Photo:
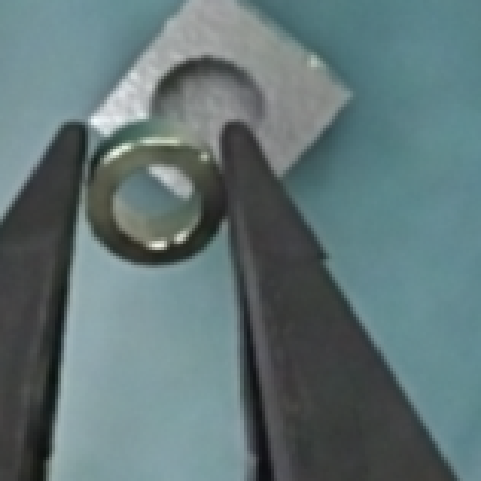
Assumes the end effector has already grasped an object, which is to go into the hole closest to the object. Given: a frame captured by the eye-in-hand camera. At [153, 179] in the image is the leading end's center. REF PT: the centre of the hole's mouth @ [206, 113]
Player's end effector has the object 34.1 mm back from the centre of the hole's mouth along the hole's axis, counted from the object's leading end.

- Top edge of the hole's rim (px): [207, 55]
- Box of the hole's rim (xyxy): [148, 56, 265, 169]
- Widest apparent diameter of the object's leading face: 132 px
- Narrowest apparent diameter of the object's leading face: 119 px
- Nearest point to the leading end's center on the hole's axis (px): [197, 154]
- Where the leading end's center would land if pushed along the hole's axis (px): [171, 134]

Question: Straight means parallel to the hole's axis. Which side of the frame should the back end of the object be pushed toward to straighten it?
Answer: Left

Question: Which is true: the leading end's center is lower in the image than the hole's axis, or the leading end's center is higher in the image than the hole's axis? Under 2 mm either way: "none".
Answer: Lower

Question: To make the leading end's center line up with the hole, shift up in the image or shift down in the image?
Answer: Up

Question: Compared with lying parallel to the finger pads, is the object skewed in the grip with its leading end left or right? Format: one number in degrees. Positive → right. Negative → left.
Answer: -1

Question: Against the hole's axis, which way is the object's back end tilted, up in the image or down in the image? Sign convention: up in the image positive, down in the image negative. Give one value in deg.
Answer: -6

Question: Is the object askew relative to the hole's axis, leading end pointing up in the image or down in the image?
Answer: Up
